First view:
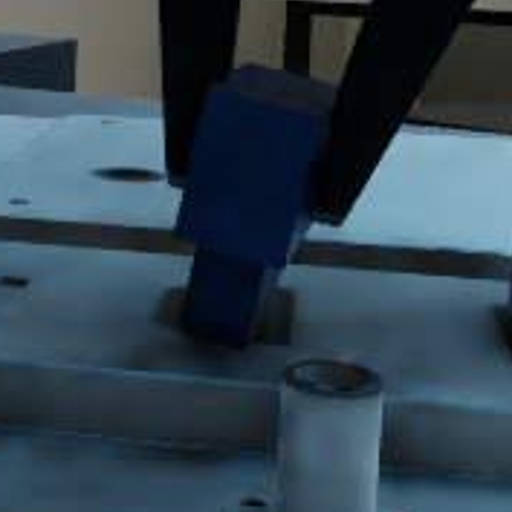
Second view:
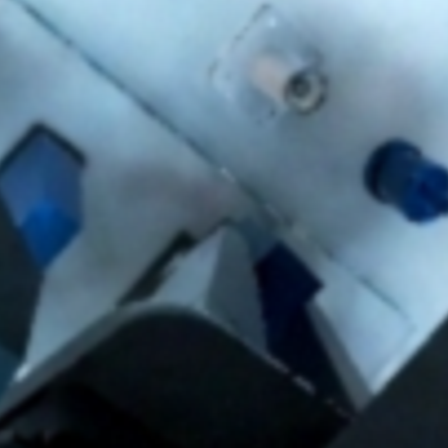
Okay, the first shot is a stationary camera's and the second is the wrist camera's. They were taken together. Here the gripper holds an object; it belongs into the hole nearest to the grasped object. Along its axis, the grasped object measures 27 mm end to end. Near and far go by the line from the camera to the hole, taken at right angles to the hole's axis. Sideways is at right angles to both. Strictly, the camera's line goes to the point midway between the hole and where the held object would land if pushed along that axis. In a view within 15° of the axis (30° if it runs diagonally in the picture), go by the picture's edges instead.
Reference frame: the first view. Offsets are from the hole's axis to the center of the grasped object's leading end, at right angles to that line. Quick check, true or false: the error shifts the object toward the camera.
True

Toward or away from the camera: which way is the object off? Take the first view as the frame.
Toward the camera

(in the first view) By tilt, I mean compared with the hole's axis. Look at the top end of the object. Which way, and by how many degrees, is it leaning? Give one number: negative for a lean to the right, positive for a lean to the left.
-10°

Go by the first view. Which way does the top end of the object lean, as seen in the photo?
Right

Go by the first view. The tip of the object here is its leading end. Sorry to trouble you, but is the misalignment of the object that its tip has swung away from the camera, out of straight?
Yes

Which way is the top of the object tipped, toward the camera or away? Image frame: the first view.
toward
